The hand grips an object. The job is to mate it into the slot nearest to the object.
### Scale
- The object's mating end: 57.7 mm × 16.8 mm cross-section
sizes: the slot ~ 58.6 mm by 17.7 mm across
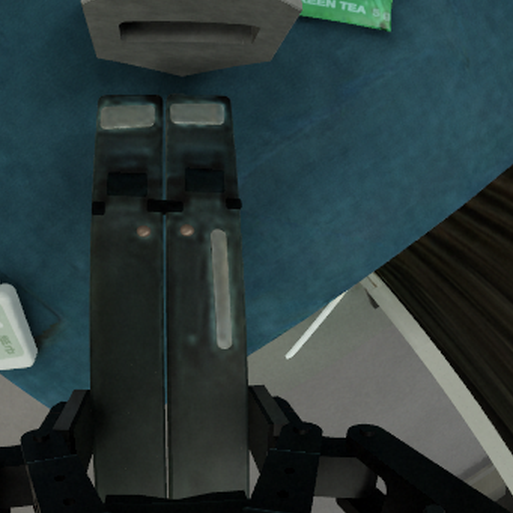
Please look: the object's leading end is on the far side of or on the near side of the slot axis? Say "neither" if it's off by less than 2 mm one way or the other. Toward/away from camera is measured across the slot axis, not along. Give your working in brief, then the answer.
Leading end at (164, 101), slot at (189, 32)
Gap along the axis ≈ 26.9 mm
Pushed straight in, it lands at (164, 50)
Its miss has a component of 17.9 px to the far side
Scale that way ≈ 1.05 px/mm
Offset = 17.9 / 1.05 = 17.0 mm
=> far side
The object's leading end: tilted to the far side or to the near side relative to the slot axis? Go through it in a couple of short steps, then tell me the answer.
If it were straight, the object would be seen about 69° from end-on
It's seen about 55° from end-on
Its tail end leans 69 - 55 = 14° to the near side, so its leading end points to the far side
=> far side
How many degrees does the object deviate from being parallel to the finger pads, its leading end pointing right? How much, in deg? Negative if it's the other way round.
1
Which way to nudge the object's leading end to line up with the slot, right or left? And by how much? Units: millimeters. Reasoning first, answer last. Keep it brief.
Leading end at (164, 101), slot at (189, 32)
Gap along the axis ≈ 26.9 mm
Pushed straight in, it lands at (164, 50)
Its miss has a component of 25.3 px left
Scale that way ≈ 2.26 px/mm
Offset = 25.3 / 2.26 = 11.2 mm
=> right, 11.2 mm
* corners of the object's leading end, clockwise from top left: (99, 93), (229, 94), (224, 112), (103, 112)
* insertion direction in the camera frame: [-0.01, -1.00, -0.08]
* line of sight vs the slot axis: 59°
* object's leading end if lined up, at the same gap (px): (190, 86)
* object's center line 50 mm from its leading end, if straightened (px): (165, 211)
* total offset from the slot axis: 20.3 mm
